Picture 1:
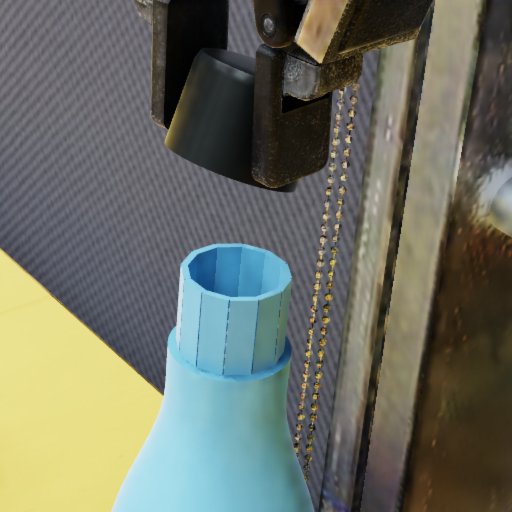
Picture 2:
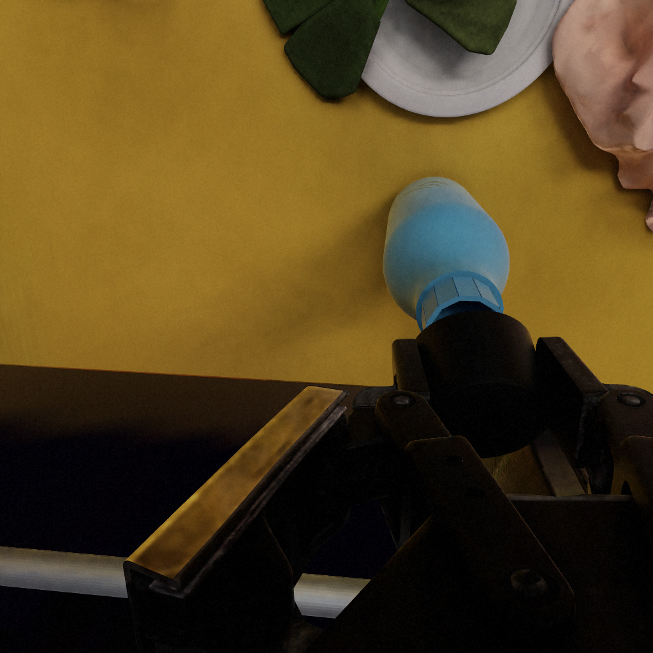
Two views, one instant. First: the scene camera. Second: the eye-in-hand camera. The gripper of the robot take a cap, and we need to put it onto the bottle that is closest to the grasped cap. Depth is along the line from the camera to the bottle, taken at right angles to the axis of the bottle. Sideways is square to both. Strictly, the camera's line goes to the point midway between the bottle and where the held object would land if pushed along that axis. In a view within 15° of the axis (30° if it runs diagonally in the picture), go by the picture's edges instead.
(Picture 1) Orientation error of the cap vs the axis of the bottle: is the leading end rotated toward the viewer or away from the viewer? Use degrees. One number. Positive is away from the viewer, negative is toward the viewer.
-18

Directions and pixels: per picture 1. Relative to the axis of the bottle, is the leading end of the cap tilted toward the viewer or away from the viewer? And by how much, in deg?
18 degrees toward

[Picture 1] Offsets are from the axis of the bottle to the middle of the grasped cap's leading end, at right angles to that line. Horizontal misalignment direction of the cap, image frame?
left

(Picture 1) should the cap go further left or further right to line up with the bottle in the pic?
further right

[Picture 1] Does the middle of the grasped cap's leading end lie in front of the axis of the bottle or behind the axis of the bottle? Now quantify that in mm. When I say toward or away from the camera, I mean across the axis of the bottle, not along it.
9.4 mm in front

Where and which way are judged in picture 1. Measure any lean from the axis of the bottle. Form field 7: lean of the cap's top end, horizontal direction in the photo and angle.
Right, 15°

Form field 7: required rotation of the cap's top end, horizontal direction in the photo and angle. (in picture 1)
Left, 15°

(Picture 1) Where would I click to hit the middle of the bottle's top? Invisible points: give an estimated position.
[236, 270]

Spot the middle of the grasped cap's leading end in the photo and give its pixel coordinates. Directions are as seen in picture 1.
[230, 166]

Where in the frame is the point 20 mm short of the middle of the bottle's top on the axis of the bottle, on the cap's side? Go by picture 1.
[241, 209]

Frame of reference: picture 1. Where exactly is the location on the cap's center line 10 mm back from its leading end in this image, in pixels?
[242, 131]

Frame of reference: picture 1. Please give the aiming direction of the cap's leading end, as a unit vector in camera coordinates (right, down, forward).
[-0.34, 0.92, 0.21]

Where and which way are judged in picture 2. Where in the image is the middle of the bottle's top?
[466, 334]

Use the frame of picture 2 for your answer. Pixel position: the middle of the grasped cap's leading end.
[469, 353]

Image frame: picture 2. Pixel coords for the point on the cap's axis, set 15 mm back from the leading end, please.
[477, 391]

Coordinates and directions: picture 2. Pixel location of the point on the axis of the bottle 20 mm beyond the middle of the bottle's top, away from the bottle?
[473, 356]

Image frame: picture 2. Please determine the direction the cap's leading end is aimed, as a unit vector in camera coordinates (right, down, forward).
[0.04, -0.70, 0.71]

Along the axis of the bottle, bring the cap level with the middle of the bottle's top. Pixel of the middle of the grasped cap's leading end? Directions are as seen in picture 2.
[456, 311]

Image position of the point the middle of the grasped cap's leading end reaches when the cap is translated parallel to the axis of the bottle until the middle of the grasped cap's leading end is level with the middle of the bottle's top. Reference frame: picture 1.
[220, 287]

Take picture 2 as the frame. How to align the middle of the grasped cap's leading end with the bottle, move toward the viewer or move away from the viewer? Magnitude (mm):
10.3 mm away
